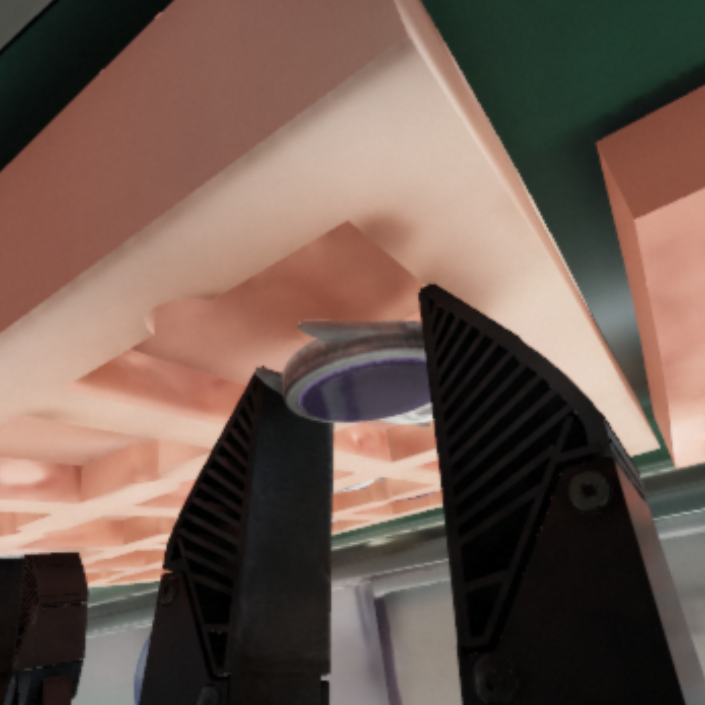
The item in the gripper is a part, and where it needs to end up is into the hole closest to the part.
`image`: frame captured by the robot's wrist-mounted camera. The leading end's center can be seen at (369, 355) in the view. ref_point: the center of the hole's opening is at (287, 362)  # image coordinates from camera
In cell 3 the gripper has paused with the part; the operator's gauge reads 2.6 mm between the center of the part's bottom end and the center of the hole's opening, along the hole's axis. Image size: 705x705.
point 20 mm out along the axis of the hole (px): (295, 441)
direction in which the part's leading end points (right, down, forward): [-0.17, -0.91, 0.39]
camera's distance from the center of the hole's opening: 12.2 cm
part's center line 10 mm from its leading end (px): (376, 394)
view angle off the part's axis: 64°
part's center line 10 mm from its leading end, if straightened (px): (376, 394)

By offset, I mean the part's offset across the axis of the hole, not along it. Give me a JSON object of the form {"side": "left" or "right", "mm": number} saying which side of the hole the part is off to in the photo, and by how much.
{"side": "right", "mm": 19.6}

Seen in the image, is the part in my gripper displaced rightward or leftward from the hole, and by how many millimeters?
Rightward, 19.6 mm

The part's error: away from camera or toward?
Toward the camera.

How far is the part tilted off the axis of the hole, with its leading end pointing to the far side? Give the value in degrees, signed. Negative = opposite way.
0
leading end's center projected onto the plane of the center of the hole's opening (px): (368, 345)
